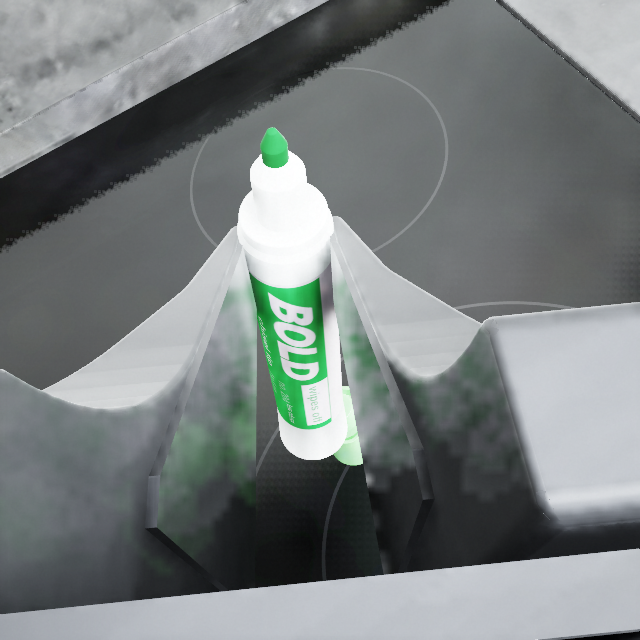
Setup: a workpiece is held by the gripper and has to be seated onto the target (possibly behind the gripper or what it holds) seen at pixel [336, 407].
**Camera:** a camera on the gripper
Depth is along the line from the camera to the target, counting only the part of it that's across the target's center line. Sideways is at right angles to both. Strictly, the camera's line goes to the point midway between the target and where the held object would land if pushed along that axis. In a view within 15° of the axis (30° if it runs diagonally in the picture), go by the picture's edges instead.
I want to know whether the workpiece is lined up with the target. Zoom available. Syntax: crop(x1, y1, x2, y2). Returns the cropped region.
crop(230, 350, 400, 520)
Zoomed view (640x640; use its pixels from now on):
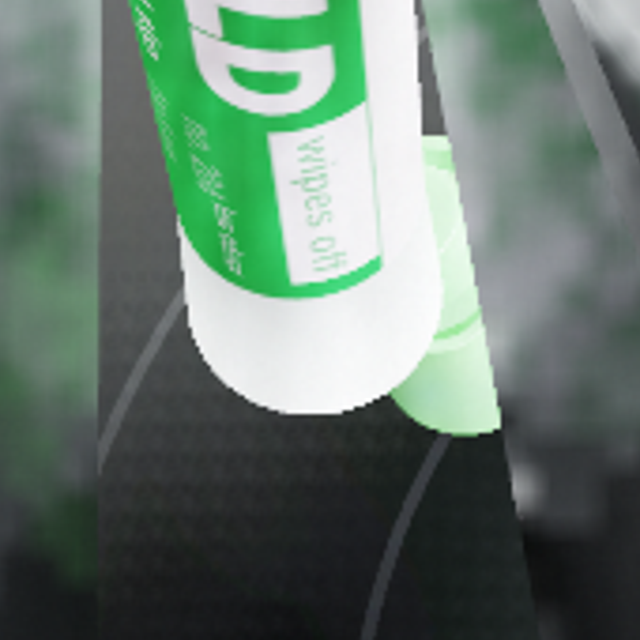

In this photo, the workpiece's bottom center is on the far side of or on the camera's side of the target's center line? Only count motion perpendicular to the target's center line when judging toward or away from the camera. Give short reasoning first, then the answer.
Bottom at (314, 295), target at (400, 214)
Gap along the axis ≈ 3.4 mm
Pushed straight on, it lands at (325, 312)
Its miss has a component of 46.9 px towards the camera
Scale that way ≈ 11.88 px/mm
Offset = 46.9 / 11.88 = 3.9 mm
Final answer: Camera's side

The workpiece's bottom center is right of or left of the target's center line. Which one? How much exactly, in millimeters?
Left, 8.7 mm
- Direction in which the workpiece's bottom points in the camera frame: [0.05, 0.53, 0.85]
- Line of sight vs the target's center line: 27°
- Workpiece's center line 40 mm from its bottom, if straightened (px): (165, 58)
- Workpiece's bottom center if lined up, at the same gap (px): (391, 196)
